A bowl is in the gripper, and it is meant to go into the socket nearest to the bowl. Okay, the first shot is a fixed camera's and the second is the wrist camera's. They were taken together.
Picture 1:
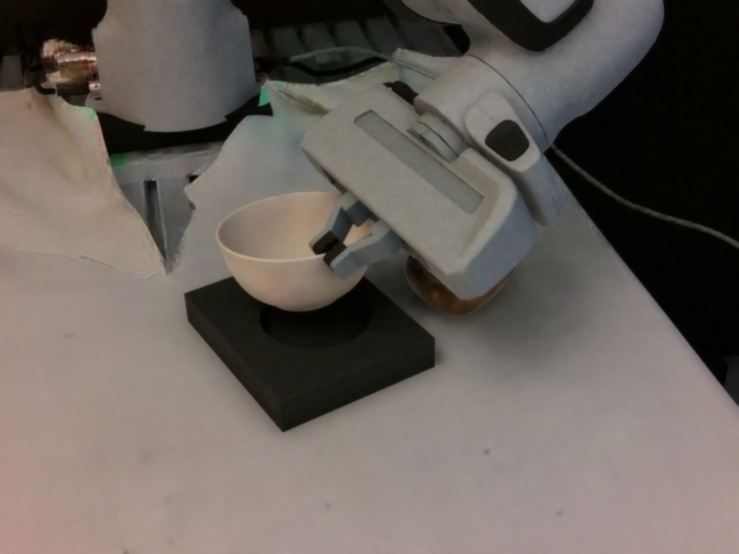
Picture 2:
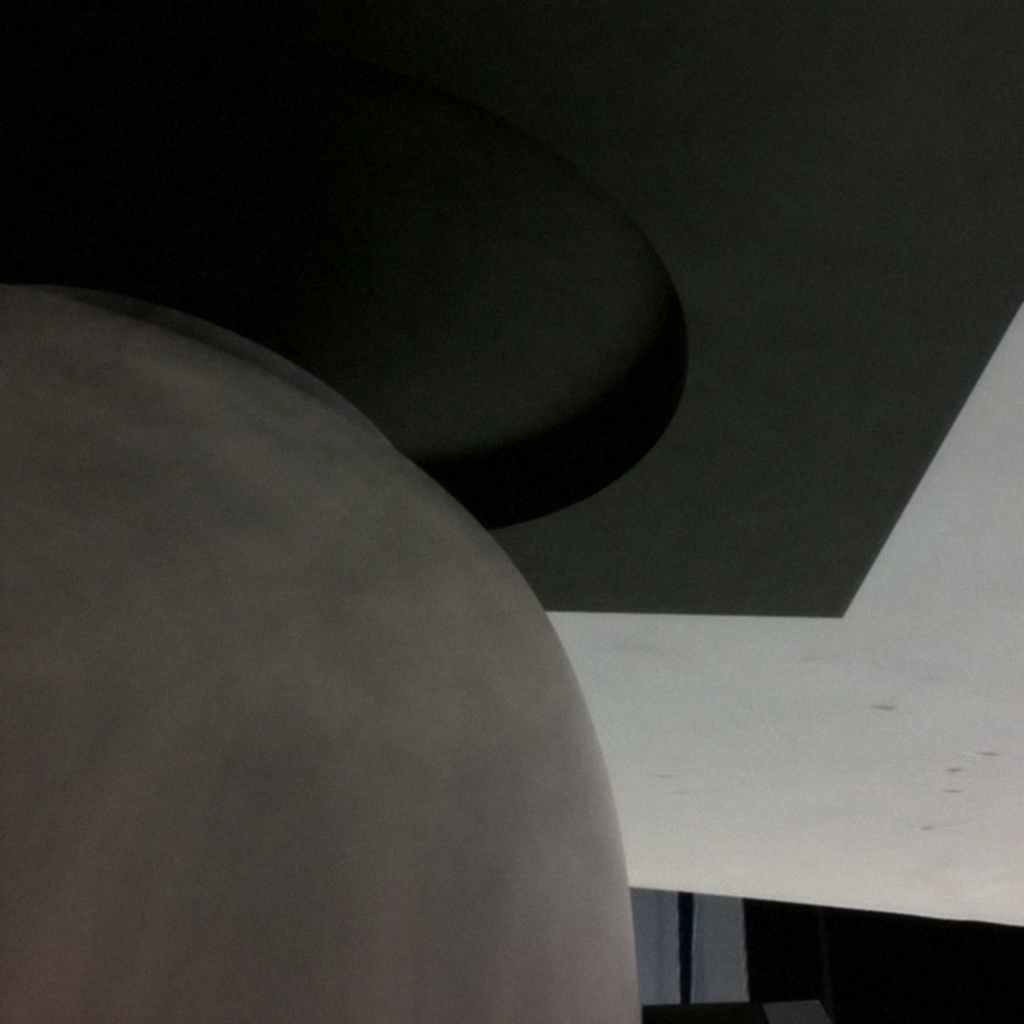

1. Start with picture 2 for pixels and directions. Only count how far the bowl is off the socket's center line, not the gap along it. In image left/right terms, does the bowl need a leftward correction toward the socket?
No

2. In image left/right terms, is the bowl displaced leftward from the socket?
Yes

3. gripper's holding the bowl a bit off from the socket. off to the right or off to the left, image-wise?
to the left

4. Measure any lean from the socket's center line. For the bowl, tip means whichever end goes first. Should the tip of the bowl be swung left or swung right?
It should be swung left.

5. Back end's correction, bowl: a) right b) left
a

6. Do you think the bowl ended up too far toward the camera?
No
